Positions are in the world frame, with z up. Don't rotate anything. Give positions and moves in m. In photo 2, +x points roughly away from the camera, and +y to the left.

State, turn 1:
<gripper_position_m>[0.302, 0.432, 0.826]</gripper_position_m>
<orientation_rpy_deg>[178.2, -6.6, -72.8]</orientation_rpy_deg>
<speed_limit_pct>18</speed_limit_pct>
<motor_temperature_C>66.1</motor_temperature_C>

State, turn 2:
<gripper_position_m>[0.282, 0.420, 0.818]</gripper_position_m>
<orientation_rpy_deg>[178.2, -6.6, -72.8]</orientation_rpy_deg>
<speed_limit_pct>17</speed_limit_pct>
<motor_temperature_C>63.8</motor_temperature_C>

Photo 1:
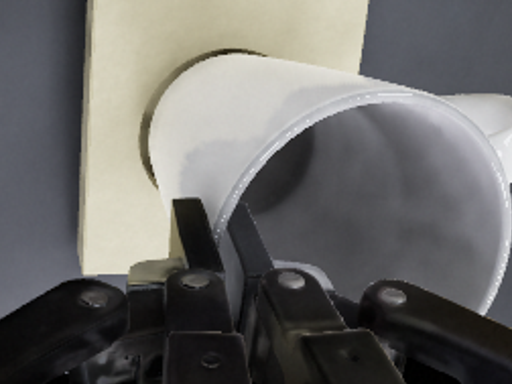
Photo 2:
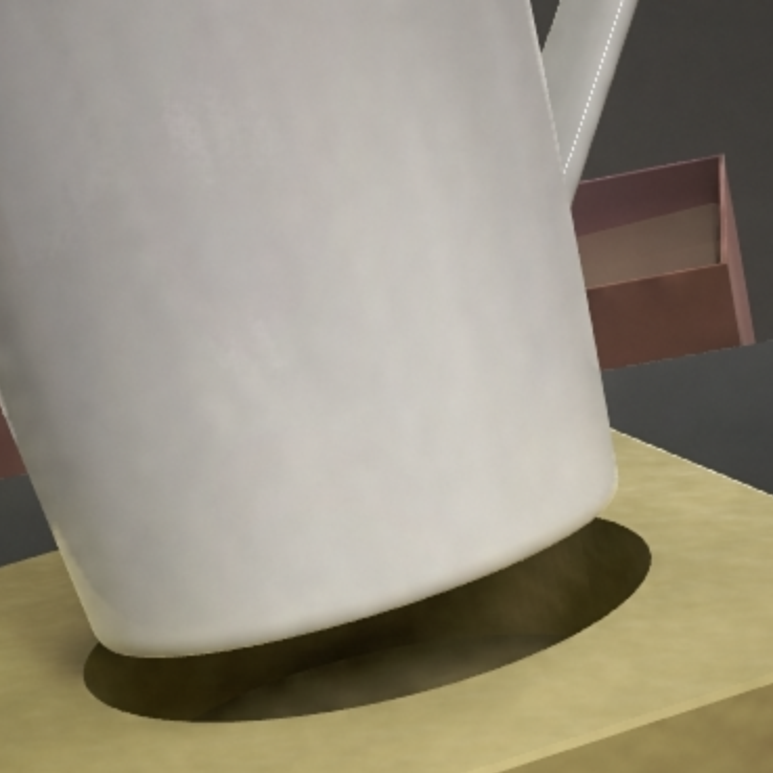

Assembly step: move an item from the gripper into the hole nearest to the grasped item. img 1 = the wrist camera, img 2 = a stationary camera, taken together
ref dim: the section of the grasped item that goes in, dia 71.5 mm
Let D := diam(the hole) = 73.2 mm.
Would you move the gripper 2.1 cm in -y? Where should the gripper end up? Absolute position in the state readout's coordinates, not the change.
[0.282, 0.399, 0.818]
